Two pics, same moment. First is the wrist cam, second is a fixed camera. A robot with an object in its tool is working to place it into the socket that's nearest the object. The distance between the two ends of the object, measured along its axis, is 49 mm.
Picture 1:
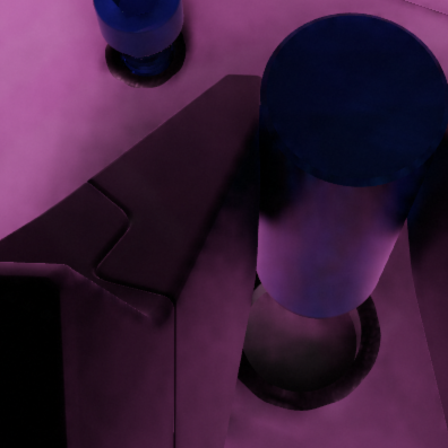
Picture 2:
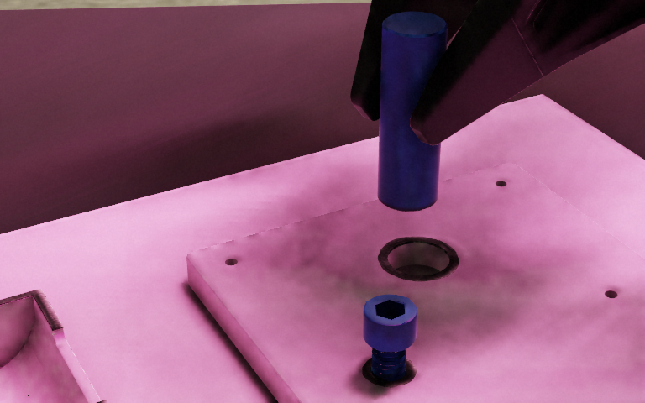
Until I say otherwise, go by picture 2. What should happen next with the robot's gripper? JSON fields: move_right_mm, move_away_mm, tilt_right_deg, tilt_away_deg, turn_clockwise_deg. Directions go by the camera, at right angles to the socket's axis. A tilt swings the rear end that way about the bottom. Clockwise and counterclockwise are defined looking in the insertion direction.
{"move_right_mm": 3.7, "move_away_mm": 2.8, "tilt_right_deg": 0, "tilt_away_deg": -1, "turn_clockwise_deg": 0}
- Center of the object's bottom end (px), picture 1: (318, 254)
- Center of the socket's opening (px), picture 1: (300, 328)
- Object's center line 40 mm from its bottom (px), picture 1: (345, 135)
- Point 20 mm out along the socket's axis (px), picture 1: (307, 292)
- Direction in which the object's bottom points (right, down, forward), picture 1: [-0.03, 0.47, 0.88]
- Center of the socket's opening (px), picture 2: (418, 257)
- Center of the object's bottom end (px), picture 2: (407, 197)
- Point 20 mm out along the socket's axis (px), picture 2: (421, 195)
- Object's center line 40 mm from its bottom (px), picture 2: (413, 58)
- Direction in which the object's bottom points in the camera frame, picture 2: [0.00, 0.86, 0.51]
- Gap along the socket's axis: 21.1 mm
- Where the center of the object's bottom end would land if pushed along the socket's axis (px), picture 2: (404, 263)
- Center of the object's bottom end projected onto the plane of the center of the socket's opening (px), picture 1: (309, 296)
